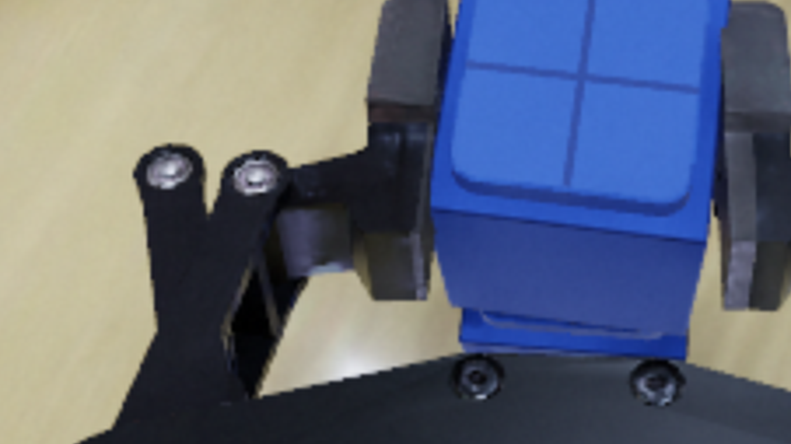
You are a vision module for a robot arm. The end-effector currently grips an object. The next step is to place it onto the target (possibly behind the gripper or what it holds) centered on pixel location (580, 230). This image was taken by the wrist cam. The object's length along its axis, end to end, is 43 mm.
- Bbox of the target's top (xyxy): [473, 130, 683, 336]
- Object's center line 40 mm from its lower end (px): [581, 88]
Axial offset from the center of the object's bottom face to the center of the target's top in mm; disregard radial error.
Can't tell exactly from nearly end-on: probably 0 to 8 mm. A side view would help.
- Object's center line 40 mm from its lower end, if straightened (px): [580, 112]
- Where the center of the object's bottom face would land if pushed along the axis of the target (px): [581, 214]
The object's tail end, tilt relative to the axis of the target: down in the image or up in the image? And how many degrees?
Up, 4°
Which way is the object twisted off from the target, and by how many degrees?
Clockwise, 3°
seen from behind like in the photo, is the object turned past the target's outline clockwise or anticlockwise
clockwise
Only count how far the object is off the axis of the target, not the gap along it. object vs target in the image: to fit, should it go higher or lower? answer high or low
low
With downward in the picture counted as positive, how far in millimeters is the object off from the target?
-2.3 mm
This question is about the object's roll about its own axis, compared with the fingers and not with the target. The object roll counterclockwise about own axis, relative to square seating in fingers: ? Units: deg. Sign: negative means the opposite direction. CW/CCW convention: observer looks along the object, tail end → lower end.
-6
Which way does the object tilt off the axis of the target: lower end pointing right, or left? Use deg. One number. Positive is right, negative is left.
0
